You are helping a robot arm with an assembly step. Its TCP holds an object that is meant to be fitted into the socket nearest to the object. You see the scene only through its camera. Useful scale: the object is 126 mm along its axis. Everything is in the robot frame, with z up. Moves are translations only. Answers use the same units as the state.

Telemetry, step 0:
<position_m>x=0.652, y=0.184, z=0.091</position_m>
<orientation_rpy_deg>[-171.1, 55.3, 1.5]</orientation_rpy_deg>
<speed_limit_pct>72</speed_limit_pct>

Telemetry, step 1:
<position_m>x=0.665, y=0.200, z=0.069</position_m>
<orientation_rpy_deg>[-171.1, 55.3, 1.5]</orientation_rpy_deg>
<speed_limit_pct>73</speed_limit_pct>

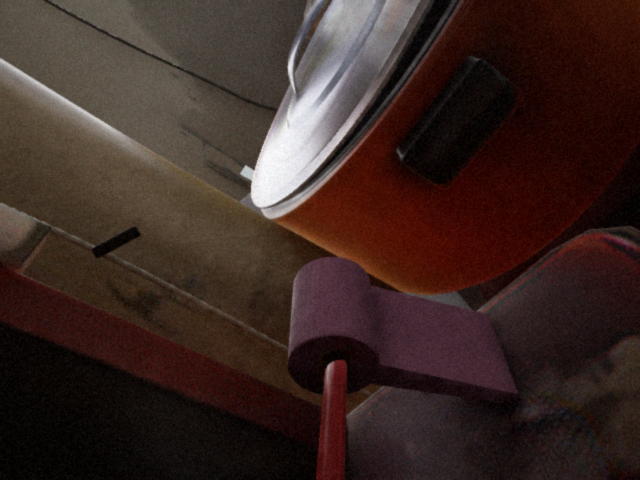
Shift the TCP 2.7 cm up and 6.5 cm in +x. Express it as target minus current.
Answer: x=0.065, y=0.000, z=0.027
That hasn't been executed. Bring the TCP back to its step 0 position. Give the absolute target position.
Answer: x=0.652, y=0.184, z=0.091
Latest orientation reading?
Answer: [-171.1, 55.3, 1.5]
